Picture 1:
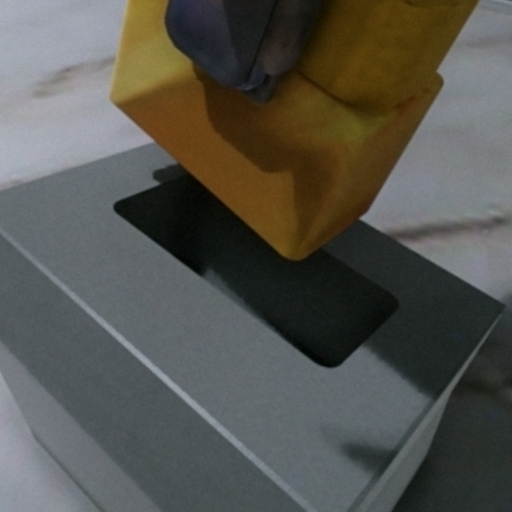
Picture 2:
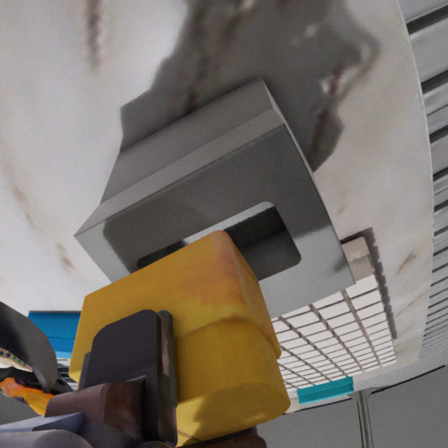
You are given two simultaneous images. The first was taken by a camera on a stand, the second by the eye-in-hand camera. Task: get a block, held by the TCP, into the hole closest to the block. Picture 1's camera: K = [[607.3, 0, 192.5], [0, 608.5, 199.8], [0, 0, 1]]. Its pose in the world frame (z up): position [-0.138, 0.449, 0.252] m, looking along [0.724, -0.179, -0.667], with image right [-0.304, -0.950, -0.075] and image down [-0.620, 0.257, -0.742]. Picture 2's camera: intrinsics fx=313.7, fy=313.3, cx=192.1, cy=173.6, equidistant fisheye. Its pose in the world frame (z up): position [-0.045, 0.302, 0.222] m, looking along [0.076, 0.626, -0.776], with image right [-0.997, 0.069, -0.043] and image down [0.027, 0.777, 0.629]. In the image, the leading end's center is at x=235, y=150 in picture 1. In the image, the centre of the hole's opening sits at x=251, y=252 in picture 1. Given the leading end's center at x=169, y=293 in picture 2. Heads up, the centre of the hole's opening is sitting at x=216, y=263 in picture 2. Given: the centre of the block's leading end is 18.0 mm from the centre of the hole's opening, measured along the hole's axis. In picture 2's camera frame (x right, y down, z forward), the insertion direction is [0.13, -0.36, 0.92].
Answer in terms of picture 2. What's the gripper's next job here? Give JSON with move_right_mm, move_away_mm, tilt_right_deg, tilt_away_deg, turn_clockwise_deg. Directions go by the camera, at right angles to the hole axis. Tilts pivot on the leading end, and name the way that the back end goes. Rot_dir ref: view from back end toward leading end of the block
{"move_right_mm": 16.8, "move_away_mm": -5.0, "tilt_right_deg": -12, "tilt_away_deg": 1, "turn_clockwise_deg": -1}

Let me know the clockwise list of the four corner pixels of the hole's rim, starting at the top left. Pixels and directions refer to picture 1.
x=106, y=205, x=197, y=169, x=405, y=302, x=330, y=374

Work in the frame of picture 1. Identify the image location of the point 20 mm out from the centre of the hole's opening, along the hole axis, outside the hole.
x=273, y=182

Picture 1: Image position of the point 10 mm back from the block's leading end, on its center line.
x=247, y=118

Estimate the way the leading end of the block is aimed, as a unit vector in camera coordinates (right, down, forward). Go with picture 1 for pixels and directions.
[-0.23, 0.69, 0.69]

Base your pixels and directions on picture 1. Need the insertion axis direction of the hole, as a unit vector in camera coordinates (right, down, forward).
[-0.20, 0.82, 0.53]

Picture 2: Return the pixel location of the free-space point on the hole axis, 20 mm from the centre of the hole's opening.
x=213, y=295

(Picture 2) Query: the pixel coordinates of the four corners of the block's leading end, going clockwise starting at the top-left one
x=80, y=297, x=222, y=225, x=260, y=282, x=129, y=340

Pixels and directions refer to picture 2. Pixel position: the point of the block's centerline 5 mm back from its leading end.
x=169, y=302

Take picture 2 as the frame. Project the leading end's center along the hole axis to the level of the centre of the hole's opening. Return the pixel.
x=176, y=265

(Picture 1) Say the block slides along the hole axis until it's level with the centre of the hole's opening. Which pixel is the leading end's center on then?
x=219, y=210

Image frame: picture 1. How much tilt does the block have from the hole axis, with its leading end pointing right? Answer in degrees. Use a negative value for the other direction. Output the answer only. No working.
-5

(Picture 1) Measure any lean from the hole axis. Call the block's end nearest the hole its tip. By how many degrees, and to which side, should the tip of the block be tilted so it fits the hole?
5° to the right
